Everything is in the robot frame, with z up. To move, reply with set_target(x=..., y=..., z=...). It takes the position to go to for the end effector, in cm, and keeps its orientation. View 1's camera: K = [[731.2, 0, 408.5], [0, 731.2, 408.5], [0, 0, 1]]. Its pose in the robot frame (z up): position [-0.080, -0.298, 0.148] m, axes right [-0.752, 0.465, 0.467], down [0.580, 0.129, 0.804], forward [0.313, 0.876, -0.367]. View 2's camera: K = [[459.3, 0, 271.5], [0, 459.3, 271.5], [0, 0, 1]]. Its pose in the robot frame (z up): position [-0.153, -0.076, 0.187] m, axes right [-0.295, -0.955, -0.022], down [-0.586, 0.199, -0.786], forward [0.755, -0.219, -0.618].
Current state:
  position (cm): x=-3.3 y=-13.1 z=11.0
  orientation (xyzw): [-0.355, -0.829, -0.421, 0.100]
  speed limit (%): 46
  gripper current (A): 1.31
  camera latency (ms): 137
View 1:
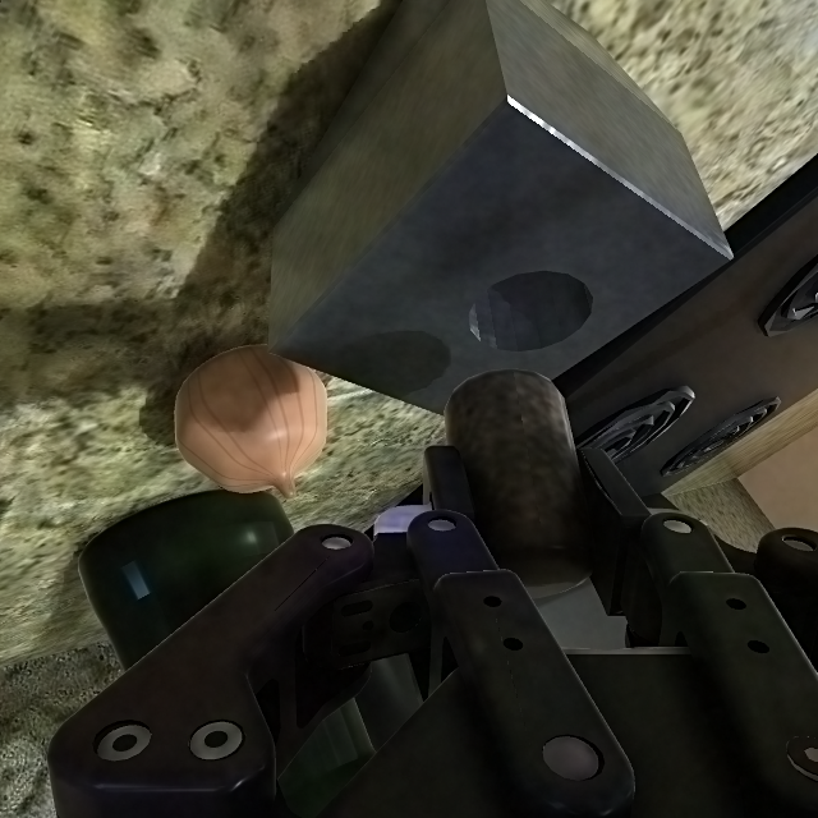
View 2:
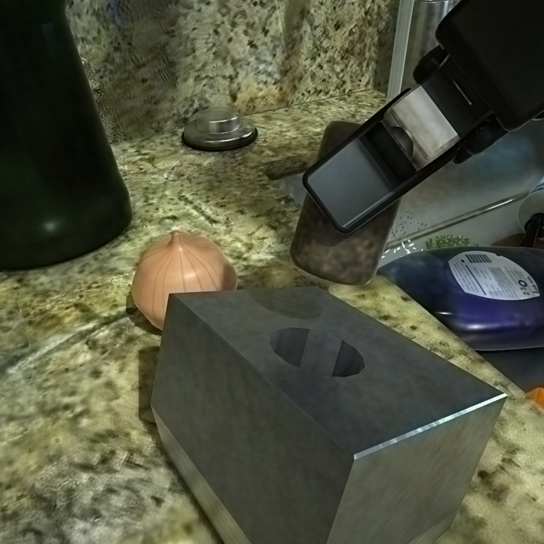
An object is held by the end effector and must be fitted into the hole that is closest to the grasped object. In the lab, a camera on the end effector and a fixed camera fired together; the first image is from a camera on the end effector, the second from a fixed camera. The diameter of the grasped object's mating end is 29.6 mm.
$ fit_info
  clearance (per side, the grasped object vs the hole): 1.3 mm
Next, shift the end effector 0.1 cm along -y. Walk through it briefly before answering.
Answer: Now at x=-3.3 y=-13.1 z=11.0
Move by x=0.0 y=-0.1 z=0.0
x: -3.3 + 0.0 = -3.3
y: -13.1 - 0.1 = -13.2
z: 11.0 + 0.0 = 11.0
So: set_target(x=-3.3, y=-13.2, z=11.0)

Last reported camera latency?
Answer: 137 ms

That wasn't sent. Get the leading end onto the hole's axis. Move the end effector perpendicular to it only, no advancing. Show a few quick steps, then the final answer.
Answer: Now at x=-3.3 y=-13.1 z=11.0
Move by x=-1.0 y=0.2 z=0.4
x: -3.3 - 1.0 = -4.3
y: -13.1 + 0.2 = -12.9
z: 11.0 + 0.4 = 11.4
So: set_target(x=-4.3, y=-12.9, z=11.4)
